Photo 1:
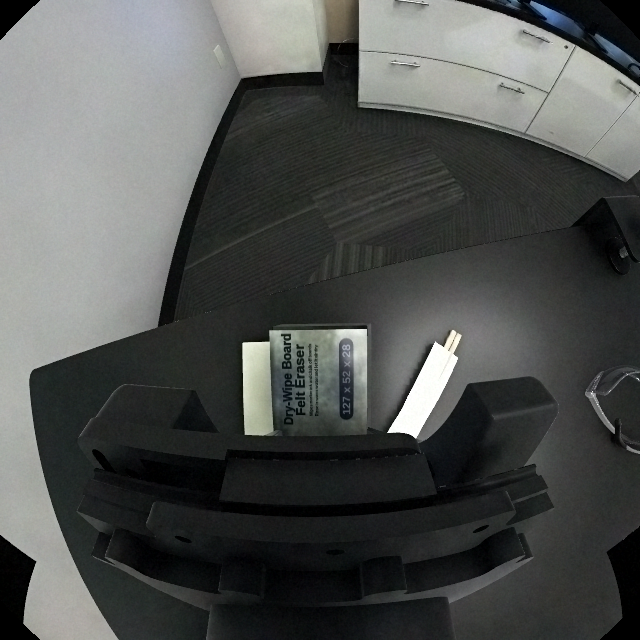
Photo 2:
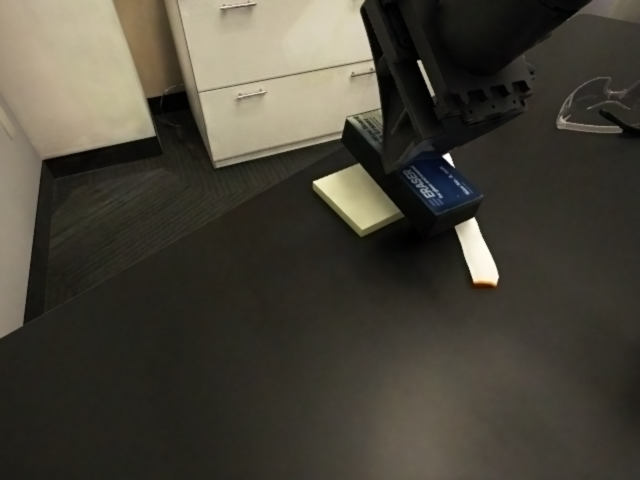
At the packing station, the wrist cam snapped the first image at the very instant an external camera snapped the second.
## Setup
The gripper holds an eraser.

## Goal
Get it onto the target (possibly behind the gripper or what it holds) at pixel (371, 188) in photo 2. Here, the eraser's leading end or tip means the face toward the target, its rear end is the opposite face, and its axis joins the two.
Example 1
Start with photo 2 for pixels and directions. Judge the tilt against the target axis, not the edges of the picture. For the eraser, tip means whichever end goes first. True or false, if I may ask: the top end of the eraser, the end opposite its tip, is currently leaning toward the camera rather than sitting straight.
True
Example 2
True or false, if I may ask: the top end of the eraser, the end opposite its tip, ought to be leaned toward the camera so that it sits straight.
False
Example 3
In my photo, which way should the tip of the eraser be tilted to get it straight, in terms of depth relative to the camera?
Toward the camera
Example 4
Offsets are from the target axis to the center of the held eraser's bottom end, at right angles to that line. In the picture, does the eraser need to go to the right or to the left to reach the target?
It needs to go to the left.
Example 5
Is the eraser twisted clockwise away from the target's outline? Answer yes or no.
Yes
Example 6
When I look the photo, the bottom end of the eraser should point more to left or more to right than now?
right
